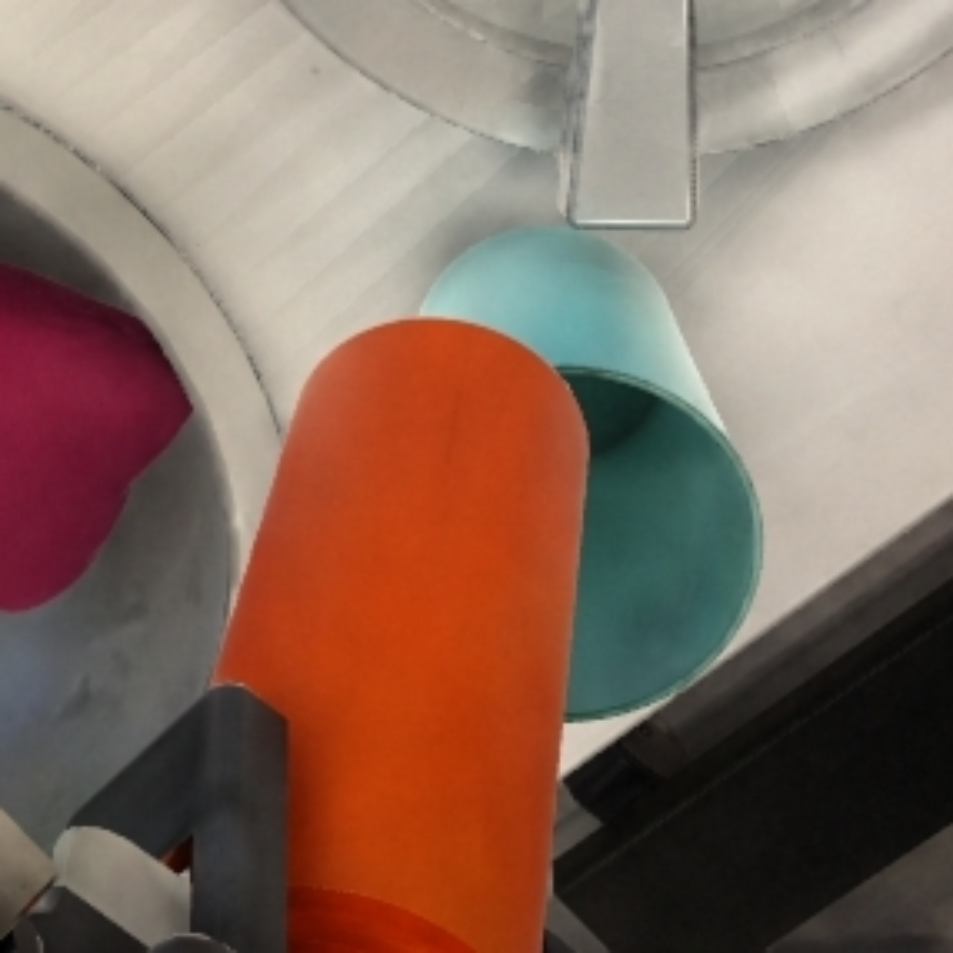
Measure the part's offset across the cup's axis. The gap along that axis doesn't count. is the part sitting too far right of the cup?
no
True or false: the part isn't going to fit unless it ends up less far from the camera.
False
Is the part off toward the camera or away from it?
toward
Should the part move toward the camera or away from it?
away
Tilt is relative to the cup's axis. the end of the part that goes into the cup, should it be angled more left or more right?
left
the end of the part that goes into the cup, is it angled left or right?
right
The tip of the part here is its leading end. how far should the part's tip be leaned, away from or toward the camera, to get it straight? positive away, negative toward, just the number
+13.2°
